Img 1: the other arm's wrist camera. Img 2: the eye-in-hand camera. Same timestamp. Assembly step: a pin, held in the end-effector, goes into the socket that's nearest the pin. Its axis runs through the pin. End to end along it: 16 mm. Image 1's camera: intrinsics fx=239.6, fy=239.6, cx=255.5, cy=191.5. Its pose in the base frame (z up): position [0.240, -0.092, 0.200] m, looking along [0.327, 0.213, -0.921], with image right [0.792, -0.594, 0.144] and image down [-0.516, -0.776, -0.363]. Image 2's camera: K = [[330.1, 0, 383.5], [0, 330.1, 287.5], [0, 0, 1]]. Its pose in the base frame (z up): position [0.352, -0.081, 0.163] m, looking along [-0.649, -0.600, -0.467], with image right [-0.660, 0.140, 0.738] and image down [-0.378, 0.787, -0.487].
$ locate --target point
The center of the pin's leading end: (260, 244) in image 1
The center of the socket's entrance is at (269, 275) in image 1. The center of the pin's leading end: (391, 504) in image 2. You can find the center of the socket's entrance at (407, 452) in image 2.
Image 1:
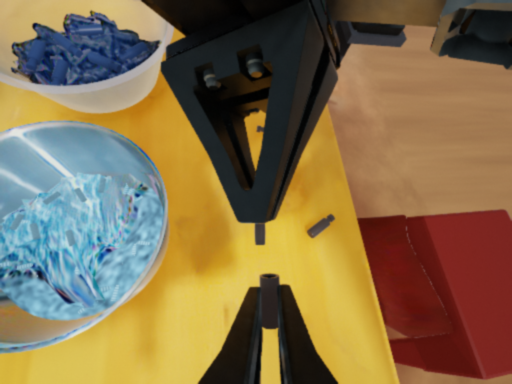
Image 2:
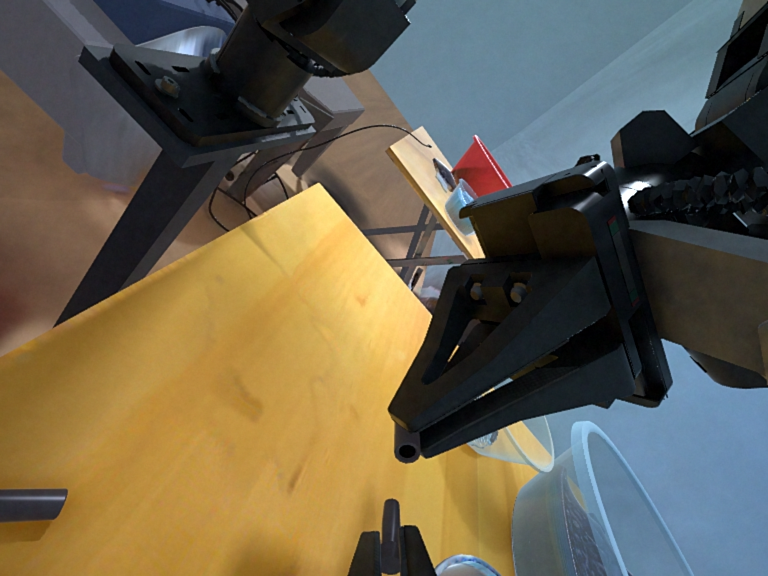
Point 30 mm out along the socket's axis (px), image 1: (267, 205)
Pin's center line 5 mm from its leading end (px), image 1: (260, 233)
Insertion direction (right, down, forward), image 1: [0.02, 0.99, -0.10]
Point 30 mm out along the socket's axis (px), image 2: (409, 554)
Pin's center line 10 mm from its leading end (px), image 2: (390, 540)
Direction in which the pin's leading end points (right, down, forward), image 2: [0.05, -0.31, 0.95]
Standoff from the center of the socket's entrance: 0.012 m
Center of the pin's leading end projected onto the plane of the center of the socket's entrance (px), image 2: (392, 469)
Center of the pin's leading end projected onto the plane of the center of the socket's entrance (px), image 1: (260, 271)

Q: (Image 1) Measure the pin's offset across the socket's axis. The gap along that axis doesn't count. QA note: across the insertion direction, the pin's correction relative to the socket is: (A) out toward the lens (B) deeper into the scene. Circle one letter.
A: A
